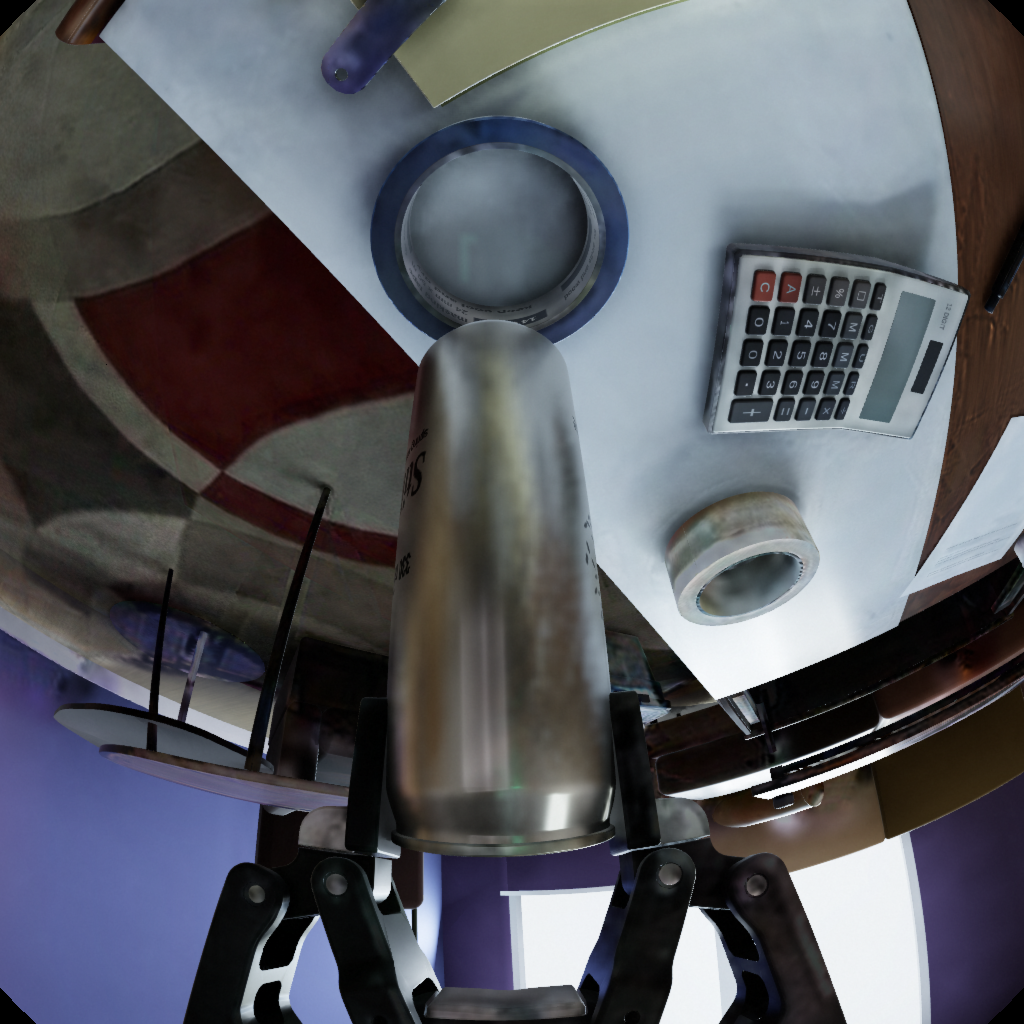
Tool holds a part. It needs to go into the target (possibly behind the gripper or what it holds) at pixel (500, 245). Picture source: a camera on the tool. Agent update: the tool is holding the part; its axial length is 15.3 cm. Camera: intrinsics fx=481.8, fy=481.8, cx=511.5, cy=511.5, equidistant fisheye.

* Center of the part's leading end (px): (492, 369)
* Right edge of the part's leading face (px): (557, 368)
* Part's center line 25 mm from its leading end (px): (493, 418)
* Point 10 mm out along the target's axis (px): (500, 253)
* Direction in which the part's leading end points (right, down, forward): [-0.03, -0.85, 0.53]
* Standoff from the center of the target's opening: 17.5 mm
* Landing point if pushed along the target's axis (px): (492, 347)
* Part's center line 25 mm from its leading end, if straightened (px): (493, 408)
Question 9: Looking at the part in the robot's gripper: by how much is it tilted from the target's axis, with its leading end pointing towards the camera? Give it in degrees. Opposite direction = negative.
10
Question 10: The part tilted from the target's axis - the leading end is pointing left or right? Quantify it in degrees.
1° right
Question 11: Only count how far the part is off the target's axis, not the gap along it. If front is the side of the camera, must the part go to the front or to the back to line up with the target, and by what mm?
To the front, 43.7 mm.
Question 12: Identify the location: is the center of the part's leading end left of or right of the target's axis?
Left
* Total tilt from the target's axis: 10°
